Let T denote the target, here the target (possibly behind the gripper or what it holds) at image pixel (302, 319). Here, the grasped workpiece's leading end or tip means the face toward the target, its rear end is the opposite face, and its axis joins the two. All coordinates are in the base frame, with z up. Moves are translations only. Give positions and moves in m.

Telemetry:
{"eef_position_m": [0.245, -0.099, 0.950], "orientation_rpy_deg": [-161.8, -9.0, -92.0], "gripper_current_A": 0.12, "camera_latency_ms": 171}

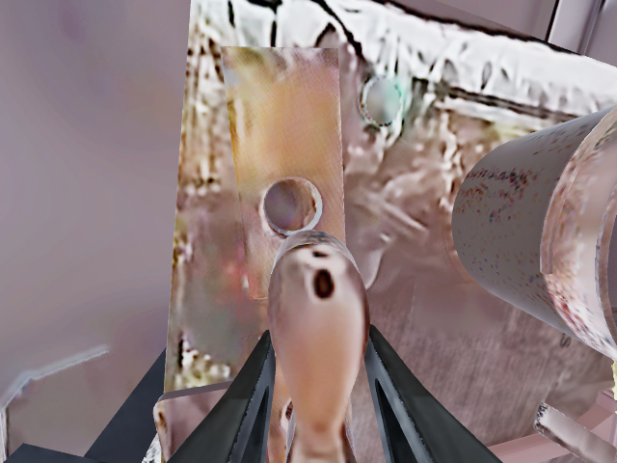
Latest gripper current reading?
0.12 A
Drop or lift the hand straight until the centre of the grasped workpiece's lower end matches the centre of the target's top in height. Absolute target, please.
[0.245, -0.099, 0.921]
